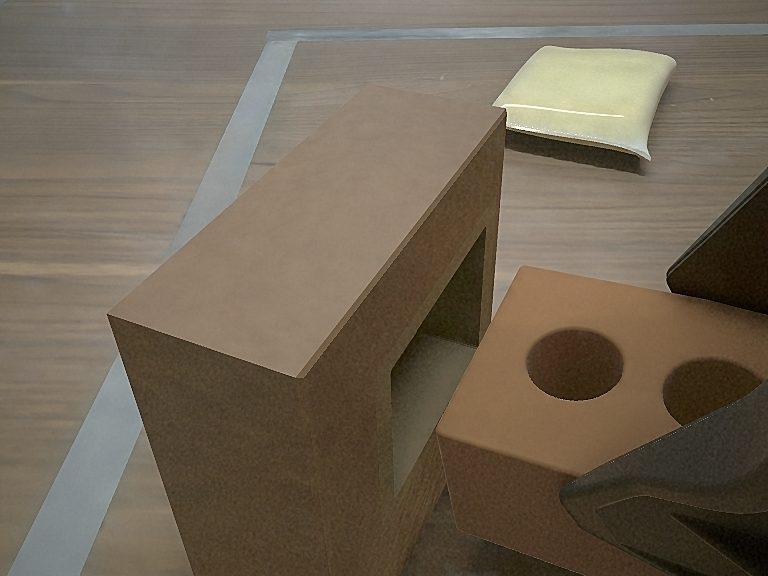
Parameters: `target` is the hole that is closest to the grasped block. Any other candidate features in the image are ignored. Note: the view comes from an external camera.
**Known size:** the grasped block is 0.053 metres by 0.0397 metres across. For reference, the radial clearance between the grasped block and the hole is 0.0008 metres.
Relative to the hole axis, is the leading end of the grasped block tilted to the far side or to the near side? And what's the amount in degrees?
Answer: 5 deg to the far side
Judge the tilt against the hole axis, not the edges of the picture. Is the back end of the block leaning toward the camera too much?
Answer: Yes
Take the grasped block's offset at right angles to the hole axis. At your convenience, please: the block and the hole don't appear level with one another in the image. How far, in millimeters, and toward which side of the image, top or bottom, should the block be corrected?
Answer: Toward the top, 5 mm
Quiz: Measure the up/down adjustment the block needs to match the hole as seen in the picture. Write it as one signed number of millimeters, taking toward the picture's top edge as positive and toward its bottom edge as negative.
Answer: +5 mm
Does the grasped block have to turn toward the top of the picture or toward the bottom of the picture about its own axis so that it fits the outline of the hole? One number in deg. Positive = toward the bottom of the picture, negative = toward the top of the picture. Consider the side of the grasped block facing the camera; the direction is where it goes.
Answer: -7
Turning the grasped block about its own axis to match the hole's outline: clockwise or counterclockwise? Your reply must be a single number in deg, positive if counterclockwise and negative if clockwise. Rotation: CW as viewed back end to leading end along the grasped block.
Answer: -7
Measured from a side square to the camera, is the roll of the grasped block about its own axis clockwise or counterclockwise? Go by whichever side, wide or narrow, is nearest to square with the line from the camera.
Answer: Clockwise
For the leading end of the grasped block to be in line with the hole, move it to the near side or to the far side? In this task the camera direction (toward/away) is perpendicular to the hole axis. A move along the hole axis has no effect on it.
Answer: Near side
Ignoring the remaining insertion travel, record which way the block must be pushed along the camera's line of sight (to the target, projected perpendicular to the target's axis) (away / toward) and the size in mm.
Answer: Toward, 10 mm
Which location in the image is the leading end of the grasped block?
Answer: (488, 394)
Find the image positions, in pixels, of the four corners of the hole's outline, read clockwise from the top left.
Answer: (486, 224), (478, 348), (394, 500), (390, 371)
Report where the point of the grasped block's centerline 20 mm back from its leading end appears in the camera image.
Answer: (569, 416)
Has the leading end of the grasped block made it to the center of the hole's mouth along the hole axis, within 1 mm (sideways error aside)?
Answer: No
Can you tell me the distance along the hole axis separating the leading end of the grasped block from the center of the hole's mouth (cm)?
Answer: 1.1
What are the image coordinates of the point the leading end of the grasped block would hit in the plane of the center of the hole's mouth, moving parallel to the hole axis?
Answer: (446, 381)
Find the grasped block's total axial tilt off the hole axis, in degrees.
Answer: 6
